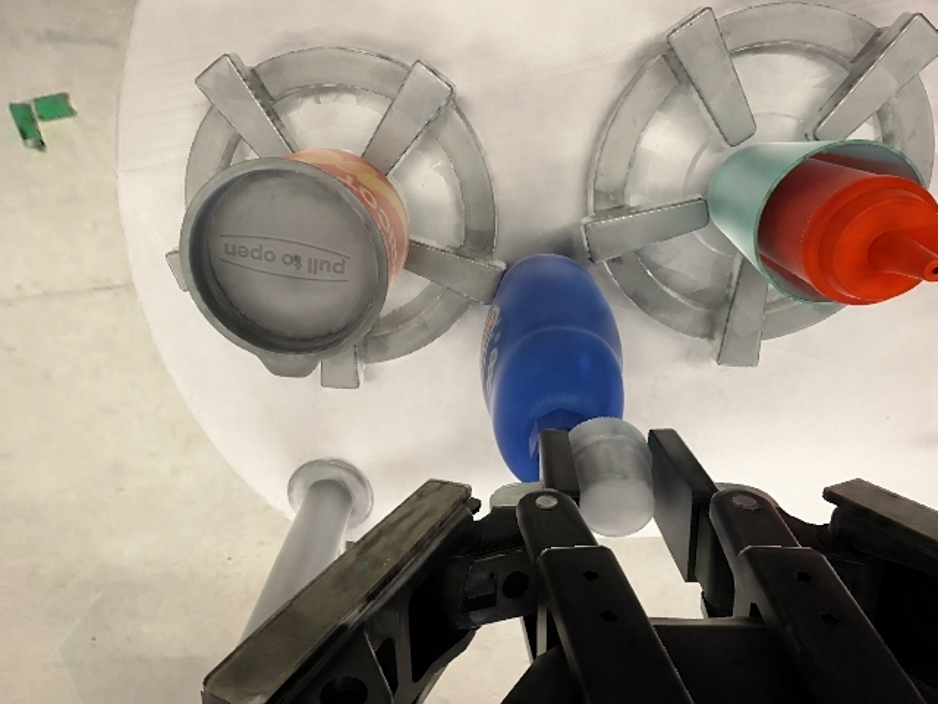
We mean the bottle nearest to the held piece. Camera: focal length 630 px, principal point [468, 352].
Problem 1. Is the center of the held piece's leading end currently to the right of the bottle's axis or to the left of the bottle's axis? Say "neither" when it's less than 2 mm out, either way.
right
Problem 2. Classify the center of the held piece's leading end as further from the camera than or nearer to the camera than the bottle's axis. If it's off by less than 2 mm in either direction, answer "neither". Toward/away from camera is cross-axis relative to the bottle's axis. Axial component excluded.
neither
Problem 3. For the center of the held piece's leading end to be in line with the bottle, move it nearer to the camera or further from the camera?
further
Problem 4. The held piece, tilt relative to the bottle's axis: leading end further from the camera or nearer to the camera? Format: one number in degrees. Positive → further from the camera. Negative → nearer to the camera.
-0.2
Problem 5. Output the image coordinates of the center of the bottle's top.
[564, 456]
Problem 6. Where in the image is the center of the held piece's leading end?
[603, 455]
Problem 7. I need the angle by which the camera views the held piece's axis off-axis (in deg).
32.9°
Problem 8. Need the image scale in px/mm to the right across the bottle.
3.5
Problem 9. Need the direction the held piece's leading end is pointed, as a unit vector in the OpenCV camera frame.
[0.05, -0.38, 0.92]
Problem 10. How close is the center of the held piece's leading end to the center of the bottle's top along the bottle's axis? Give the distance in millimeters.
5.0 mm
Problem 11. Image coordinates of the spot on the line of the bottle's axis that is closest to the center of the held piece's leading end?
[566, 466]
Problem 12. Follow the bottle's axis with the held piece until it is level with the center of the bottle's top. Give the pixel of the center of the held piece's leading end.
[600, 446]
